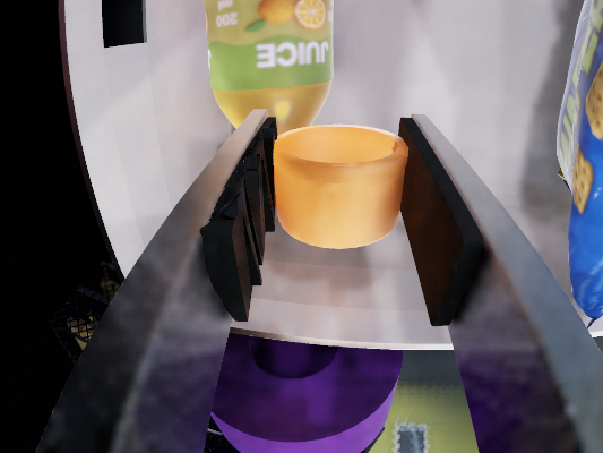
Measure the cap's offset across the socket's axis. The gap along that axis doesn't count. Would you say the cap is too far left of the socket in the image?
No
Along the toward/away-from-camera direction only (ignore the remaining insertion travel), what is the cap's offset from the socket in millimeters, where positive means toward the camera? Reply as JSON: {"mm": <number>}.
{"mm": 5}
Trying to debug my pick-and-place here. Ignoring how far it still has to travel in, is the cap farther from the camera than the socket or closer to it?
Closer
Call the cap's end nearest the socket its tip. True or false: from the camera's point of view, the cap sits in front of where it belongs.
True
